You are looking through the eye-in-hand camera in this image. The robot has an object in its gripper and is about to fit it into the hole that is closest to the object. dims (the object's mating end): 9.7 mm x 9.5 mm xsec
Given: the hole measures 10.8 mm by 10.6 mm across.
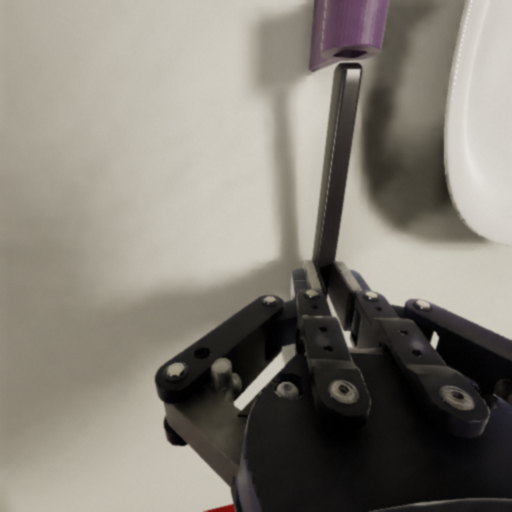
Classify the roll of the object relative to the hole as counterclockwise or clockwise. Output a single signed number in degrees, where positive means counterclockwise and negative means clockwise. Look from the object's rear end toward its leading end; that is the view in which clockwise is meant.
+2

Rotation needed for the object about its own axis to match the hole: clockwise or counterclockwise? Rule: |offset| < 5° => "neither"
neither

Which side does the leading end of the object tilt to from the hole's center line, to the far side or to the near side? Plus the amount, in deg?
8° to the near side

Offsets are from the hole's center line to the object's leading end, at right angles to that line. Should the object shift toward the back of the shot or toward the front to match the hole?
Toward the front

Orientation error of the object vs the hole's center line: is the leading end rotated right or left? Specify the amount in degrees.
1° right

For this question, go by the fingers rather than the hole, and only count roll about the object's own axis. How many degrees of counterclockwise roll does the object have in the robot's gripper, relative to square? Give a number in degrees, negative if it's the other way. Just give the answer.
-15
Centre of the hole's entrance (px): (349, 54)
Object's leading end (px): (349, 62)
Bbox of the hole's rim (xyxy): [330, 49, 370, 58]
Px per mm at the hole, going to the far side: 0.7
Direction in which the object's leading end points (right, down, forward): [-0.01, -0.85, -0.52]
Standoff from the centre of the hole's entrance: 0.22 cm
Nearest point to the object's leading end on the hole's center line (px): (348, 60)
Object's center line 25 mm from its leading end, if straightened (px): (340, 131)
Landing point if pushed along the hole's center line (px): (350, 55)
